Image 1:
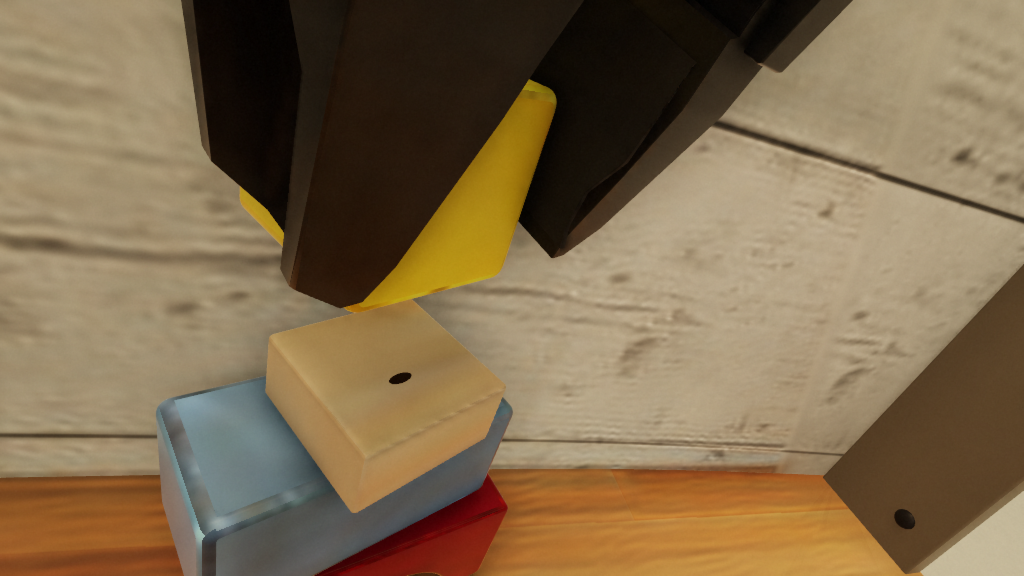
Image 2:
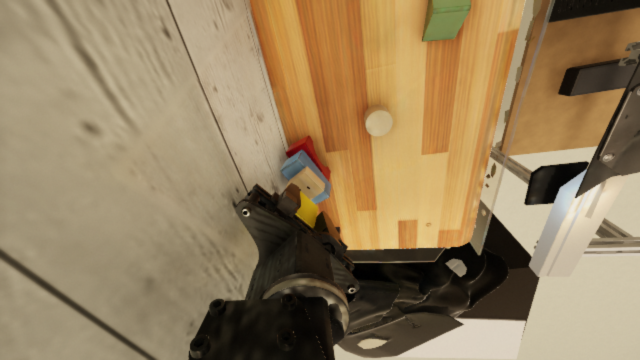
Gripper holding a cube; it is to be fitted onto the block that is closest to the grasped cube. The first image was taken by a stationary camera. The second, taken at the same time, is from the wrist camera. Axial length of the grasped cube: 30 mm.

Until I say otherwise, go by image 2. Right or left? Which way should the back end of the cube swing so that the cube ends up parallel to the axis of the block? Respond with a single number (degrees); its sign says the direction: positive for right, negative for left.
1

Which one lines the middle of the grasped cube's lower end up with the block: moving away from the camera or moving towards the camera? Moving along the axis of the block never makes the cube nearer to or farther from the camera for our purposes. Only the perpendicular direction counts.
Towards

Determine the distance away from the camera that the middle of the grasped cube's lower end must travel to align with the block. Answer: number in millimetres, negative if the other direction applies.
-7

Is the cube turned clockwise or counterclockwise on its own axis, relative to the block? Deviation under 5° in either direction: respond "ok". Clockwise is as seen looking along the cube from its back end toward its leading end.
ok

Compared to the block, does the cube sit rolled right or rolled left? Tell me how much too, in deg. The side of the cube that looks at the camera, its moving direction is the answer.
Left, 1°
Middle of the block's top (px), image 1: [393, 360]
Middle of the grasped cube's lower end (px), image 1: [375, 245]
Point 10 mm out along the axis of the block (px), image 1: [404, 314]
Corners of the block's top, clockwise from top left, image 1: [266, 332], [411, 295], [510, 385], [365, 458]
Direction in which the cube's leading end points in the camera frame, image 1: [-0.30, 0.83, 0.48]
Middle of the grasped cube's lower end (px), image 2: [299, 205]
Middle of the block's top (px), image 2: [304, 188]
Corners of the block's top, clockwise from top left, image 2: [285, 186], [304, 171], [324, 190], [305, 204]
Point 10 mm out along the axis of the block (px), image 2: [302, 194]
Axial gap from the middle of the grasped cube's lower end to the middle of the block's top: 20 mm
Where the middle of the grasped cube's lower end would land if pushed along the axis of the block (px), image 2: [302, 193]
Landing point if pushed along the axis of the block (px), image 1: [356, 343]
